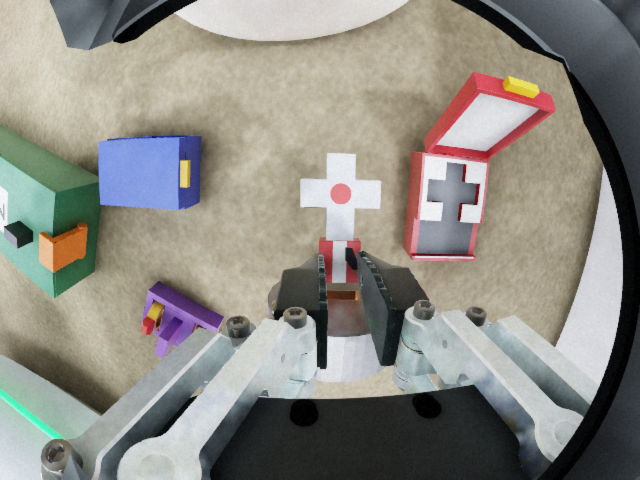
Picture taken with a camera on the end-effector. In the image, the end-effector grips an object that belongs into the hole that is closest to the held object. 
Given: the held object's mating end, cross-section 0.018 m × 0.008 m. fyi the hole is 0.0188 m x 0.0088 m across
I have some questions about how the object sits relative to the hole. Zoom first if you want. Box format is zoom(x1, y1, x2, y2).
zoom(220, 110, 450, 340)
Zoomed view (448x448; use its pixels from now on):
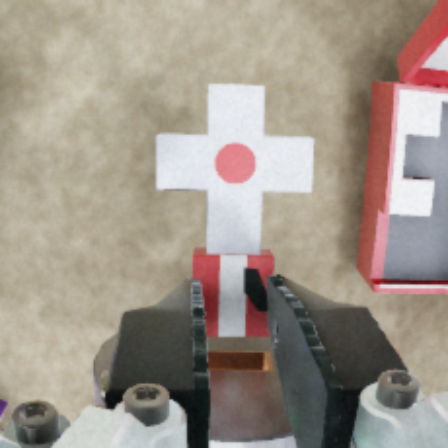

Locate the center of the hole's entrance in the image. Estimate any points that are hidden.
[227, 360]

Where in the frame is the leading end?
[230, 330]

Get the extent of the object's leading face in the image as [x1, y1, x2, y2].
[191, 324, 270, 337]

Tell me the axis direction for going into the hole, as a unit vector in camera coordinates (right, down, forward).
[-0.03, 0.95, 0.30]

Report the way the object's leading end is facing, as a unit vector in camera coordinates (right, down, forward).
[-0.01, 0.97, 0.24]

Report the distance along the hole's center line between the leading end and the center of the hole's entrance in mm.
8 mm

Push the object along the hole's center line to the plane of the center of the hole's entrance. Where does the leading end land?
[229, 361]

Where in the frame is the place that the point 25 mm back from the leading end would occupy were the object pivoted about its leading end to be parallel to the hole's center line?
[236, 227]

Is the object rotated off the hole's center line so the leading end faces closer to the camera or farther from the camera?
closer

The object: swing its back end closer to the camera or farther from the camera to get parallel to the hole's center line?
closer

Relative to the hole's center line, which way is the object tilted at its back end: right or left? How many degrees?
1° left

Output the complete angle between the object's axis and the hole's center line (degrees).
4

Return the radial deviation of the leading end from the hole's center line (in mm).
0
